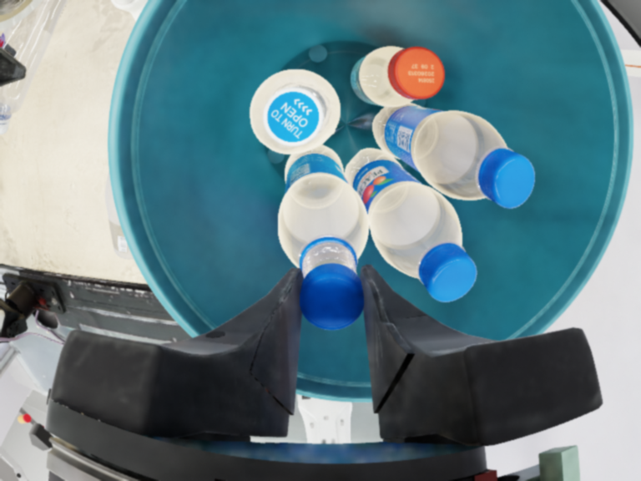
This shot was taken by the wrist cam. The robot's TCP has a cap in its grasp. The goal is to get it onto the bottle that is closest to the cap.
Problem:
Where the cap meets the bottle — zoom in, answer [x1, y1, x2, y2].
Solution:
[280, 240, 380, 340]
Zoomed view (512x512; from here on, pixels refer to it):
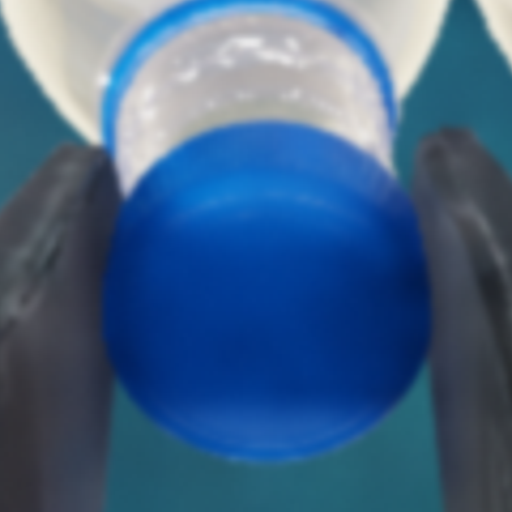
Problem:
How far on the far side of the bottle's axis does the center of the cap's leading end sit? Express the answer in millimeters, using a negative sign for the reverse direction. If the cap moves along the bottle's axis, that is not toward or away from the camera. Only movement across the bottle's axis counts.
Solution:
5.3
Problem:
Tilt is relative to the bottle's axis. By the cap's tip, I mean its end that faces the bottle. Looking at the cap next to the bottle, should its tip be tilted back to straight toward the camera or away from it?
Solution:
Its tip should be tilted back toward the camera.
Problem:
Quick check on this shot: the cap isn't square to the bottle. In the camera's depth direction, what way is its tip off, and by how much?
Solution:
Away from the camera, 11°
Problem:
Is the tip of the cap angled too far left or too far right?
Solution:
Too far right
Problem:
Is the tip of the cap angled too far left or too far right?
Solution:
Too far right
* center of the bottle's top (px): [260, 197]
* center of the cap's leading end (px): [267, 266]
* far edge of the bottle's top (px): [275, 297]
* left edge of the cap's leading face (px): [111, 285]
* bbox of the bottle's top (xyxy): [131, 85, 387, 298]
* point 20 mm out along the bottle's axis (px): [281, 329]
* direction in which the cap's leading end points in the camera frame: [0.03, -0.29, 0.96]
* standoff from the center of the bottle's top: 4.1 mm
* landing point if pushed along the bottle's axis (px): [263, 241]
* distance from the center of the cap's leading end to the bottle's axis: 5.3 mm
